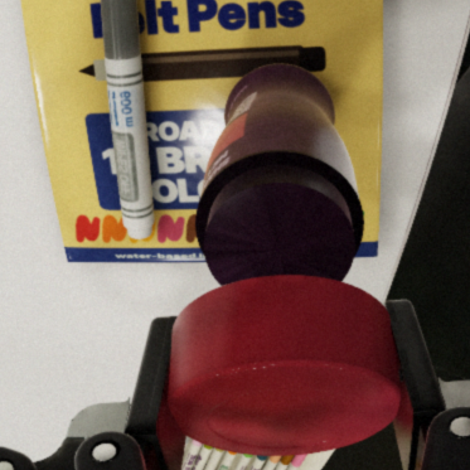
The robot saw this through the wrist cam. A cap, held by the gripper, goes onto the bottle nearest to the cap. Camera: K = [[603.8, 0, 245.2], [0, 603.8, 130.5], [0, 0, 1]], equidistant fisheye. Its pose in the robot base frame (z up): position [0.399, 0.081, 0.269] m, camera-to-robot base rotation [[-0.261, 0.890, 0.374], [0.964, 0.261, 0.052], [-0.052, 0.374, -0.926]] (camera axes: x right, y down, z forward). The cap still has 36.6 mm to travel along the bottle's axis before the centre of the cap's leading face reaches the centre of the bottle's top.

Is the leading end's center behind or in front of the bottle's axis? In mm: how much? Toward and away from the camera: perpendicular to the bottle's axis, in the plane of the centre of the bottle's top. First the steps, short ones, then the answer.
Leading end at (282, 338), bottle at (279, 250)
Gap along the axis ≈ 36.6 mm
Pushed straight on, it lands at (282, 250)
Its miss has a component of 0.7 px away from the viewer
Scale that way ≈ 3.01 px/mm
Offset = 0.7 / 3.01 = 0.2 mm
Final answer: behind, 0.2 mm

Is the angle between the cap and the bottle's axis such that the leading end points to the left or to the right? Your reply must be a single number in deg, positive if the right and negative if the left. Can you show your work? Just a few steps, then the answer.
Leading end at (282, 338)
20 mm back along its center line: (285, 418)
If it were straight, that would be at (281, 403)
The difference has a component of 3.6 px to the right
At about 4.92 px/mm, that's 3.6 / 4.92 = 0.7 mm
Its tail end leans asin(0.7 / 20) = 2° that way, so its leading end points to the left
Final answer: -2

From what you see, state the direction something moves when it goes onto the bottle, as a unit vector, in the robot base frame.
[0.00, 0.00, -1.00]

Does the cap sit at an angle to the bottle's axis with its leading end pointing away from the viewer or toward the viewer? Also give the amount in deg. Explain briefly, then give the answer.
Leading end at (282, 338)
20 mm back along its center line: (285, 418)
If it were straight, that would be at (281, 403)
The difference has a component of 19.0 px away from the viewer
At about 3.15 px/mm, that's 19.0 / 3.15 = 6.0 mm
Its tail end leans asin(6.0 / 20) = 17° that way, so its leading end points toward the viewer
Final answer: toward, 17°

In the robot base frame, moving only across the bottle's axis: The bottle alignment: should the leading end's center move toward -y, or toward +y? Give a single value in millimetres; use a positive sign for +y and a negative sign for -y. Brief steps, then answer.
Move to the right ≈ -0.8 mm, along [-0.29, 0.96, 0.00]
Move away from the viewer ≈ -0.2 mm, along [0.96, 0.29, 0.00]
y: -0.8 × 0.96 + -0.2 × 0.29 = -0.8 mm
Final answer: -0.8

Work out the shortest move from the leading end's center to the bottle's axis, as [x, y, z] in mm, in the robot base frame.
[0.0, -0.8, 0.0]
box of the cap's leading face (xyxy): [172, 273, 391, 386]
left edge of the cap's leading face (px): (173, 339)
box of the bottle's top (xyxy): [203, 182, 354, 309]
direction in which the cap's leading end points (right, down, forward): [0.00, -0.64, 0.77]
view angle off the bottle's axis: 33°
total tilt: 18°
